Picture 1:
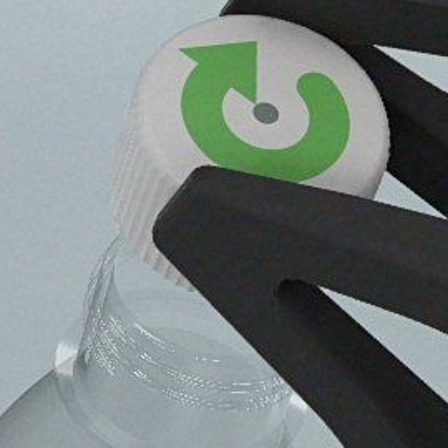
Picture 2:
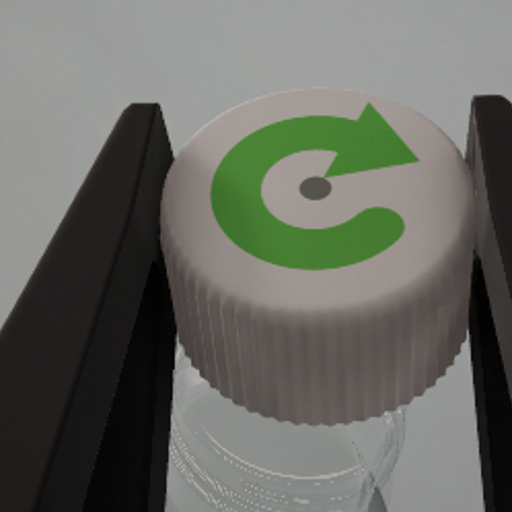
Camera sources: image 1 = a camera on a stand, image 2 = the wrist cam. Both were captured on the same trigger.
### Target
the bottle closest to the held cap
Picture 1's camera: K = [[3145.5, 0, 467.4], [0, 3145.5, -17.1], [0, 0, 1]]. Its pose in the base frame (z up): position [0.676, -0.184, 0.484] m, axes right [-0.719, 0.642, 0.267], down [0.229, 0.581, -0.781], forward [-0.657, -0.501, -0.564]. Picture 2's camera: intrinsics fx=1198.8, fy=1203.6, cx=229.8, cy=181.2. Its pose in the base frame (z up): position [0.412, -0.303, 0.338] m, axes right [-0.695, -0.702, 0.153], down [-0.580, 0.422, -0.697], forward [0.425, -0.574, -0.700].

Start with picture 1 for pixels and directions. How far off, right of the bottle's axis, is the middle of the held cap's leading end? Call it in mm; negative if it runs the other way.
0
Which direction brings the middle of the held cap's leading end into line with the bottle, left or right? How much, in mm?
0 mm
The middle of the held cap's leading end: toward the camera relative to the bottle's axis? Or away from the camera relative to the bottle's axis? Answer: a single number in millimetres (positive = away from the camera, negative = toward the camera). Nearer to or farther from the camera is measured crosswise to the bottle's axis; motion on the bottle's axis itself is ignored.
+1
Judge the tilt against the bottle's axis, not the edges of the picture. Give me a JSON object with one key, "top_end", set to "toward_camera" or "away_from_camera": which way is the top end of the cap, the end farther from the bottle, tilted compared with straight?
{"top_end": "toward_camera"}
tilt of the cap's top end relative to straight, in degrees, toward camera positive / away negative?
+13°
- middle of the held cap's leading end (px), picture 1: (235, 195)
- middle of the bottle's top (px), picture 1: (211, 285)
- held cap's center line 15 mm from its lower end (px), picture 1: (261, 122)
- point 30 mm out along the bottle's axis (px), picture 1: (267, 100)
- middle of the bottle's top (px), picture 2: (290, 379)
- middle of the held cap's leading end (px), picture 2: (321, 298)
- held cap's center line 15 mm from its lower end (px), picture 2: (316, 201)
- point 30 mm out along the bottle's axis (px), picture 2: (348, 197)
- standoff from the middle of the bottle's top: 14 mm
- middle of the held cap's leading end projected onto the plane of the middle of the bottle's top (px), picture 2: (295, 376)
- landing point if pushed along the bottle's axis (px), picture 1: (209, 281)
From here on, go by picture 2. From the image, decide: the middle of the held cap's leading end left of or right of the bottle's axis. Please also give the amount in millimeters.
0 mm
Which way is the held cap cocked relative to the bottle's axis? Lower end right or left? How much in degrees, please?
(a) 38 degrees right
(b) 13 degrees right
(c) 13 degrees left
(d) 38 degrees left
b
